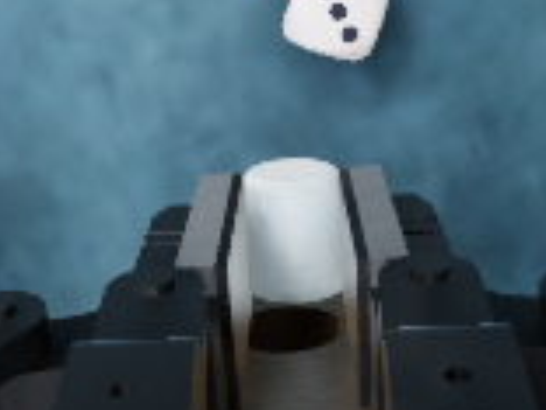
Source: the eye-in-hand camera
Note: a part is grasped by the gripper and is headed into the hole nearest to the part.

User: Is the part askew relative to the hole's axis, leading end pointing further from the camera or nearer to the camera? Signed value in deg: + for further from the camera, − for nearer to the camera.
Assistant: +0.5

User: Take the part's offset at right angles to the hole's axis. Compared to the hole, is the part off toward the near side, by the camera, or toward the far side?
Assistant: Toward the near side, 2 mm.

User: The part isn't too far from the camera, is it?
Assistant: No, it isn't.

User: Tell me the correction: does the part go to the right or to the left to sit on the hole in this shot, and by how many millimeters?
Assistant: To the left, 2 millimeters

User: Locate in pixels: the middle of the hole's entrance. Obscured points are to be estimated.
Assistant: [287, 328]

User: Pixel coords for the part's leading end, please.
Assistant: [296, 282]

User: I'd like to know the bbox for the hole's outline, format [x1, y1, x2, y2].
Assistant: [232, 306, 342, 352]

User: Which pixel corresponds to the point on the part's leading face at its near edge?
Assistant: [298, 303]

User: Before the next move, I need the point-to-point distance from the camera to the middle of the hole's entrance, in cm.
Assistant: 16.3 cm

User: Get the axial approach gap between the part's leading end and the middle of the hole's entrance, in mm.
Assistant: 9

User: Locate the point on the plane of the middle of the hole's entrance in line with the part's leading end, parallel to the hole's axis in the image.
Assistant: [299, 333]
